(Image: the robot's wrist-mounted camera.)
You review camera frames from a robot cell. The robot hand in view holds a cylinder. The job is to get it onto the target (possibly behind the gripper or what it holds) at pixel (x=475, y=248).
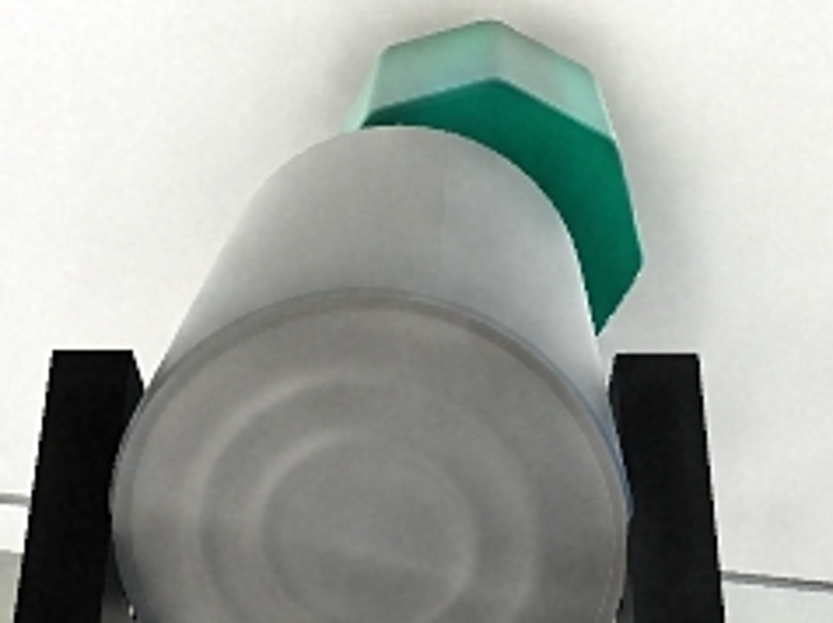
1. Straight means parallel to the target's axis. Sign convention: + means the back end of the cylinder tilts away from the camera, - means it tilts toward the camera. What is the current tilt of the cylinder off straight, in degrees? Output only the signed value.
-2
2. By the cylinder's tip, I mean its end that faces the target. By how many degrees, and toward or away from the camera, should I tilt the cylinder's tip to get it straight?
2 degrees, toward the camera.
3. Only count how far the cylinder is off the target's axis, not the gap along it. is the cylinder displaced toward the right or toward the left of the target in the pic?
toward the left
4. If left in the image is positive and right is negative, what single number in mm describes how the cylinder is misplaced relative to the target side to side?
+9 mm
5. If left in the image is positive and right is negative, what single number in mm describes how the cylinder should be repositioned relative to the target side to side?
-9 mm
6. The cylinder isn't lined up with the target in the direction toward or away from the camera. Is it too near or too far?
Too far
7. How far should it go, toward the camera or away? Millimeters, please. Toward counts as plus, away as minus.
+5 mm
